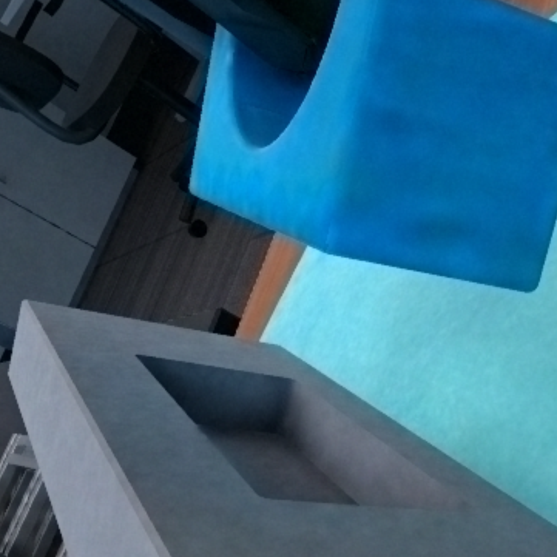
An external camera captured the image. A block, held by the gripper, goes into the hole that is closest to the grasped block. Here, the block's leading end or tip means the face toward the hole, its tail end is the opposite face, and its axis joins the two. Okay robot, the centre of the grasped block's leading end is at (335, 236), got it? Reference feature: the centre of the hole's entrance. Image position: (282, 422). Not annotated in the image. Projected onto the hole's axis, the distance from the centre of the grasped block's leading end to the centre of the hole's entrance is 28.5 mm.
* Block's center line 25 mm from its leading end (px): (375, 55)
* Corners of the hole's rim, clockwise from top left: (133, 353), (294, 379), (482, 514), (260, 498)
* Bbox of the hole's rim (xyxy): [133, 353, 482, 514]
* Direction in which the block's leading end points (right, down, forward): [-0.23, 0.95, 0.23]
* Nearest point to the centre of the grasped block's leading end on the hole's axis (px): (330, 235)
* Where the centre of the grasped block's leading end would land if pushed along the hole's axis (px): (286, 423)
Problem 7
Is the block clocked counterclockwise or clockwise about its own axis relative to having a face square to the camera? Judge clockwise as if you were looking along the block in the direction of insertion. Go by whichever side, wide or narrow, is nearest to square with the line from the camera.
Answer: Counterclockwise
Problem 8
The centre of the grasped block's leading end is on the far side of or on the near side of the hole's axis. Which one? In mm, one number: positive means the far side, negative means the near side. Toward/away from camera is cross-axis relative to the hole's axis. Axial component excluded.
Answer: -0.4
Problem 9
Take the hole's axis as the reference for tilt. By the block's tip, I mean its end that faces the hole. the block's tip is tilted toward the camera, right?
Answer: no
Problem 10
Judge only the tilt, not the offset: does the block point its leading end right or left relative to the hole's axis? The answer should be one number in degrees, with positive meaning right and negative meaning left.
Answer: 2
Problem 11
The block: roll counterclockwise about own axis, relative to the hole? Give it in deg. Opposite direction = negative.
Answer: -2
